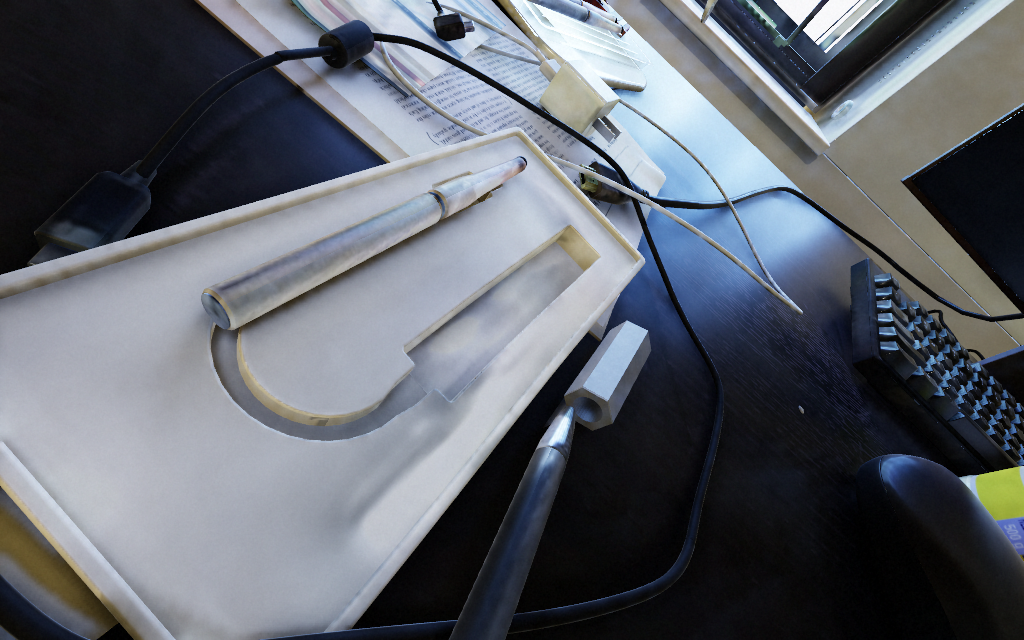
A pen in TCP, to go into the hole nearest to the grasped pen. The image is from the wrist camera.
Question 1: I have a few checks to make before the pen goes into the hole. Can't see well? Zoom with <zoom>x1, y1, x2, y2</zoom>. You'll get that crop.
<zoom>490, 340, 630, 480</zoom>
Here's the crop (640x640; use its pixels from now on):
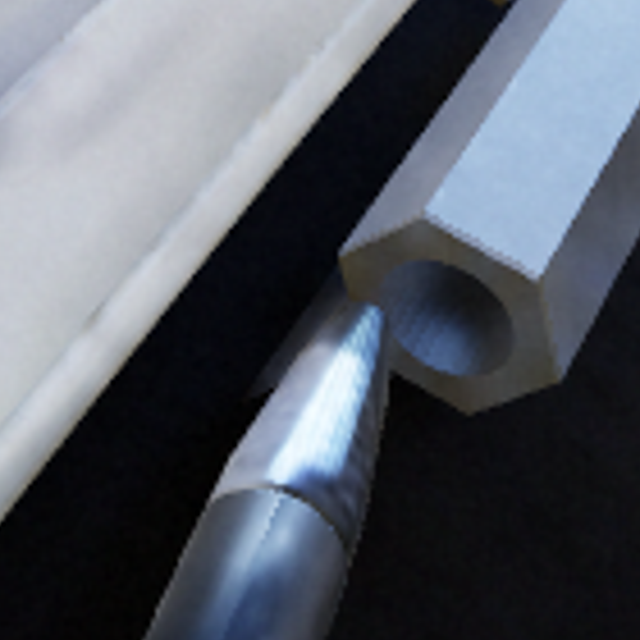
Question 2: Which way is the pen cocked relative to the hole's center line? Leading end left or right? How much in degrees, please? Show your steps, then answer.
Leading end at (362, 325)
20 mm back along its center line: (280, 528)
If it were straight, that would be at (226, 530)
The difference has a component of 45.0 px right
At about 17.17 px/mm, that's 45.0 / 17.17 = 2.6 mm
Its rear end leans asin(2.6 / 20) = 7° that way, so its leading end points left
Answer: Left, 7°
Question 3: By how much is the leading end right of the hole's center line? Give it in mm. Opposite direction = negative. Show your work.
Leading end at (362, 325), hole at (445, 318)
Gap along the axis ≈ 4.6 mm
Pushed straight in, it lands at (389, 284)
Its miss has a component of 65.5 px left
Scale that way ≈ 14.89 px/mm
Offset = 65.5 / 14.89 = 4.4 mm
Answer: -4.4
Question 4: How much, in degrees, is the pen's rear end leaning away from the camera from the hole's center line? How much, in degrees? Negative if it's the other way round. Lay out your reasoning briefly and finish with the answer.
If it were straight, the pen would be seen about 48° from end-on
It's seen about 40° from end-on
Its rear end leans 48 - 40 = 8° toward the camera, so its leading end points away from the camera
Answer: -8
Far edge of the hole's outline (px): (418, 359)
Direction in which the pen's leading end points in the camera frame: [0.35, -0.43, 0.83]
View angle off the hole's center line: 46°
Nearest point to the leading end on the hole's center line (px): (419, 361)
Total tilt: 11°
